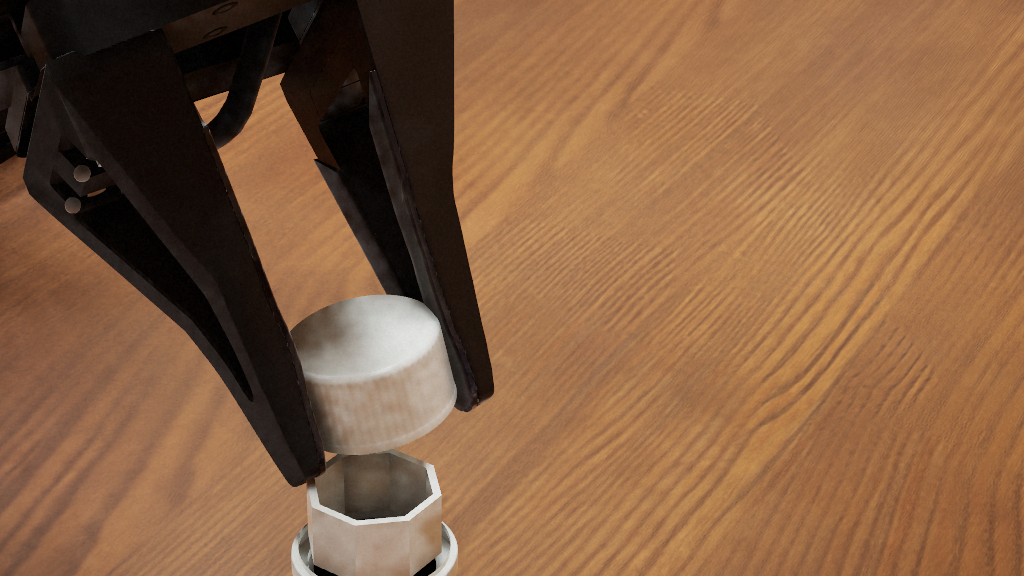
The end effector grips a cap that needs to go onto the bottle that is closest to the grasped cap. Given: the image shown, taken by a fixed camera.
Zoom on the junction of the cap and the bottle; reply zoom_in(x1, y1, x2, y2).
zoom_in(210, 230, 540, 560)
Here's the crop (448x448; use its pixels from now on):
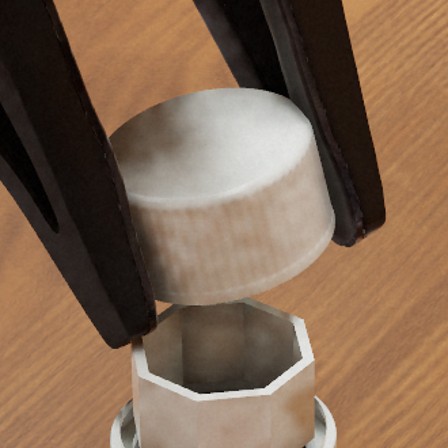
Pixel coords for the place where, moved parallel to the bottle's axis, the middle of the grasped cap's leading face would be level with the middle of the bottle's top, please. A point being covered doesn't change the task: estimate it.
(226, 280)
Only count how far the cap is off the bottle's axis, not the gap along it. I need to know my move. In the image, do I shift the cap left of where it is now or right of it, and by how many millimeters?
Left of it, 1 mm
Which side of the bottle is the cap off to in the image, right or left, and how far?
Right, 1 mm
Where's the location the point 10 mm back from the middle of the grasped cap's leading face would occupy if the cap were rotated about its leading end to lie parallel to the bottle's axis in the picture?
(224, 176)
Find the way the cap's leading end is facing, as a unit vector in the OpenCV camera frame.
[0.17, 0.85, 0.50]
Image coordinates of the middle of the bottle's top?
(221, 347)
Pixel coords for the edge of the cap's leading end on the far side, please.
(224, 182)
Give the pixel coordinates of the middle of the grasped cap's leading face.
(225, 241)
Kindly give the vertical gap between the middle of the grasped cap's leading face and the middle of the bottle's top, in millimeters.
6
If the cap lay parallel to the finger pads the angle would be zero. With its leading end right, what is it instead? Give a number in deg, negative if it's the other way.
0
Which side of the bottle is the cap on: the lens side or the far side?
the far side
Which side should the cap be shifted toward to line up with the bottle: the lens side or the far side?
the lens side
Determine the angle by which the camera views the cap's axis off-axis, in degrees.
58
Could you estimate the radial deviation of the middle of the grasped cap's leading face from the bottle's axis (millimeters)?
16
